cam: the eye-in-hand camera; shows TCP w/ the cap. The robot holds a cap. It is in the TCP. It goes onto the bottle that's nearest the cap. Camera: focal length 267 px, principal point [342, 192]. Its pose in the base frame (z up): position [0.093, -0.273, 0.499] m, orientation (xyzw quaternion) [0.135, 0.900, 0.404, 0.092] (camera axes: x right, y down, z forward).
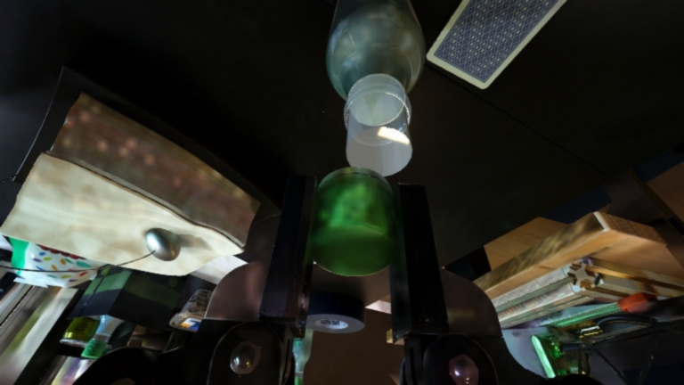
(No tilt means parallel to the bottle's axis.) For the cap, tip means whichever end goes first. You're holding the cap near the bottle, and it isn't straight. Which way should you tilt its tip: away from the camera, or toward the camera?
toward
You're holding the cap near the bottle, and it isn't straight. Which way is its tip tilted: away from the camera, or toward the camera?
away
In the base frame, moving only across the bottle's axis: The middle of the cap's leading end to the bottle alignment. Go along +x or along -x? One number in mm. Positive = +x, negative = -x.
-10.5
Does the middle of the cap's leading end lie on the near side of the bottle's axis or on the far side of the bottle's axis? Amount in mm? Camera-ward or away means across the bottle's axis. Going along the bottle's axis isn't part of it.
Far side, 11.2 mm
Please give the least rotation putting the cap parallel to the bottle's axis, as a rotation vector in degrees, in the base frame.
[-7, 3, 0]
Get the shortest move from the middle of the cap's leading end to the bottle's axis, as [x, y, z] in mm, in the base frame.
[-10.5, -8.9, 0.0]
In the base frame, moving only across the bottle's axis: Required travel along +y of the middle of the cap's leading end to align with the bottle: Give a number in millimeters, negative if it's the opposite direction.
-8.9
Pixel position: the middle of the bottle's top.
[378, 154]
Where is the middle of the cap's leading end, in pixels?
[354, 196]
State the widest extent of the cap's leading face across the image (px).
76 px
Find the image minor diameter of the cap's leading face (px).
56 px
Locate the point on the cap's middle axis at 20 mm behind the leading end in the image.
[353, 245]
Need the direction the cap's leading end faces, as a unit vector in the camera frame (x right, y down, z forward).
[0.05, -0.66, 0.75]
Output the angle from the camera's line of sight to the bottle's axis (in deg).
41 degrees
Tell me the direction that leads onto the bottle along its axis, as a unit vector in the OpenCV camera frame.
[0.06, -0.75, 0.66]
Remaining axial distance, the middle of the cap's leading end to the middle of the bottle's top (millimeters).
8.2 mm
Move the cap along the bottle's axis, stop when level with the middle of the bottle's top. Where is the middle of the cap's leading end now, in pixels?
[355, 179]
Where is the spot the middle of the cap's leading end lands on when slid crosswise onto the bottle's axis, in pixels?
[379, 172]
